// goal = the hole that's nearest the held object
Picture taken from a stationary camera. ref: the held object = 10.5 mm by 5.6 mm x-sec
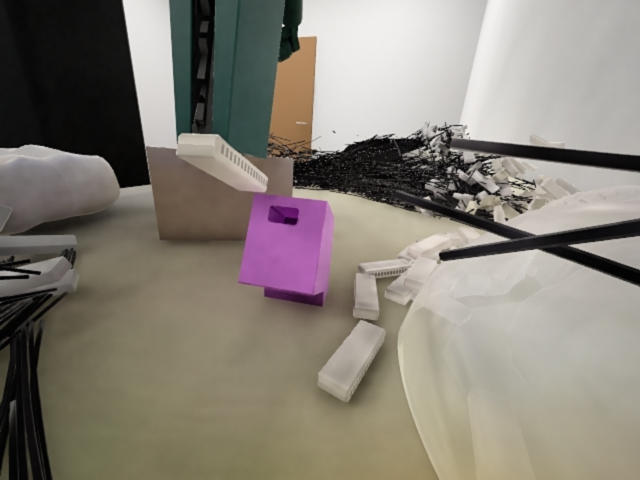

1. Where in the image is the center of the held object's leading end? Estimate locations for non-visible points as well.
(253, 183)

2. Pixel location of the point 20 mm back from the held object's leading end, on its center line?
(224, 163)

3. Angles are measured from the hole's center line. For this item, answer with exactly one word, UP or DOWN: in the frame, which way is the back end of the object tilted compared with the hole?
DOWN

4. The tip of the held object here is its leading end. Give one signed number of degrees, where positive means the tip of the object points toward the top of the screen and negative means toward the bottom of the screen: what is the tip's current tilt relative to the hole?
4

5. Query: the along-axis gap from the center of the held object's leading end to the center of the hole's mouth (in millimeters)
7.7 mm

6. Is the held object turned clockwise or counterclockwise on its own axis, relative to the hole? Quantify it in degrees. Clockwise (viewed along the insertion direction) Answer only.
counterclockwise, 2 deg

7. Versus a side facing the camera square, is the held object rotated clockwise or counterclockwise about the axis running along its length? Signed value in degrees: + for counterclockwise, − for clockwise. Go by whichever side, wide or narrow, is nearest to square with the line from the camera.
+29

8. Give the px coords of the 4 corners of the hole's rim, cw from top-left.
(270, 205), (299, 208), (296, 225), (267, 221)

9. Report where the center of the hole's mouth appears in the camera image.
(283, 215)

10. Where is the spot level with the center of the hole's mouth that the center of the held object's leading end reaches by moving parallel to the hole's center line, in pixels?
(261, 190)

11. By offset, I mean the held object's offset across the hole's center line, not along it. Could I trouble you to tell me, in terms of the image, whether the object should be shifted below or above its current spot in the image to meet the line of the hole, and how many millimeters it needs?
Below, 9.4 mm

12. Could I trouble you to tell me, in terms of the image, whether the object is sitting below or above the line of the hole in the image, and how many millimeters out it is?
Above, 9.4 mm

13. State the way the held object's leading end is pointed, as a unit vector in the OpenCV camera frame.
[0.15, 0.06, 0.99]
